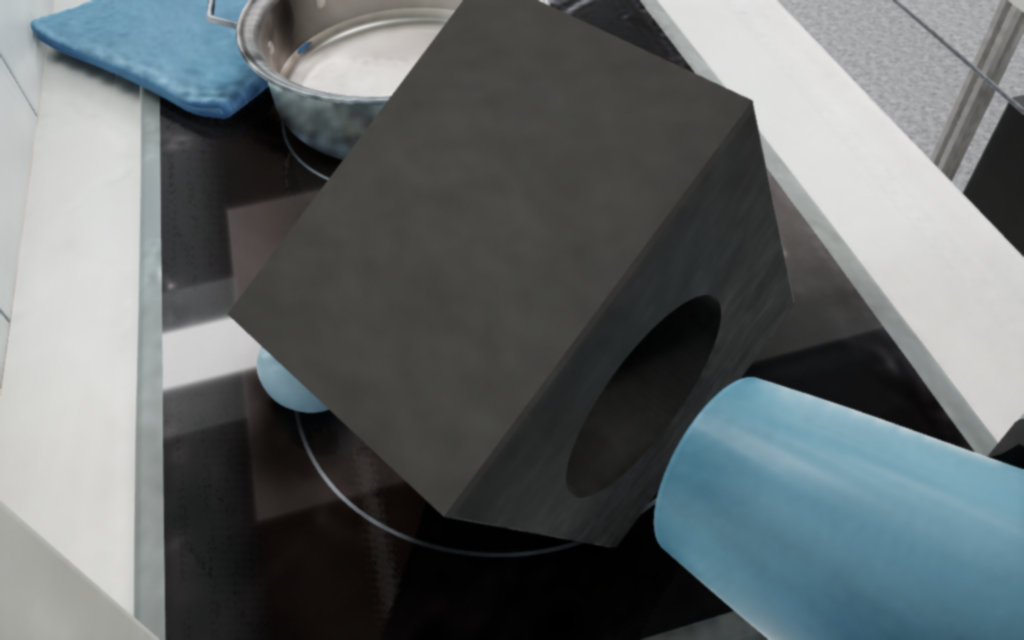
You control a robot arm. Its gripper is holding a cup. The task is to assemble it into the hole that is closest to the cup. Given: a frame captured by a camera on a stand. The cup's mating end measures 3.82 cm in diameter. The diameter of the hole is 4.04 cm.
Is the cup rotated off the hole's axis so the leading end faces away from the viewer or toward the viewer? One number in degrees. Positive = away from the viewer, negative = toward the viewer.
+11
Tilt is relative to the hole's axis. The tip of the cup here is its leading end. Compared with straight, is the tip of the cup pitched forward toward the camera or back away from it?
The tip is pitched back away from the camera.
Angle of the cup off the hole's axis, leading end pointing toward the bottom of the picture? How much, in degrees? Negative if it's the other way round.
+6
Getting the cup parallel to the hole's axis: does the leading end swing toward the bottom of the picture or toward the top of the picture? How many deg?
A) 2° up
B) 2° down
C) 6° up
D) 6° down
C
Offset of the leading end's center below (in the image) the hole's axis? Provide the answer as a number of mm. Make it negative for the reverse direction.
+2
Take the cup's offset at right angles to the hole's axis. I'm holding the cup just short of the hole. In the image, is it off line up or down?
down
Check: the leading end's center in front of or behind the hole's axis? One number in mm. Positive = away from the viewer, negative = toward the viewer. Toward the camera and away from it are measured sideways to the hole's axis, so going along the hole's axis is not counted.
+4
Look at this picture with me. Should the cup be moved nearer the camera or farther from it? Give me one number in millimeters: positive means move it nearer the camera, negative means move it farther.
+4 mm
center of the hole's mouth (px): [647, 399]
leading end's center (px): [714, 465]
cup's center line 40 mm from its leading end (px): [968, 608]
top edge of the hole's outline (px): [718, 301]
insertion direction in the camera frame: [-0.71, -0.52, 0.47]
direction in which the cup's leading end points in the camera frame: [-0.68, -0.36, 0.63]
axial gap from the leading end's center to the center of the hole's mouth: 14 mm
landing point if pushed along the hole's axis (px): [644, 414]
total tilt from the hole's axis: 13°
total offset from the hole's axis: 5 mm
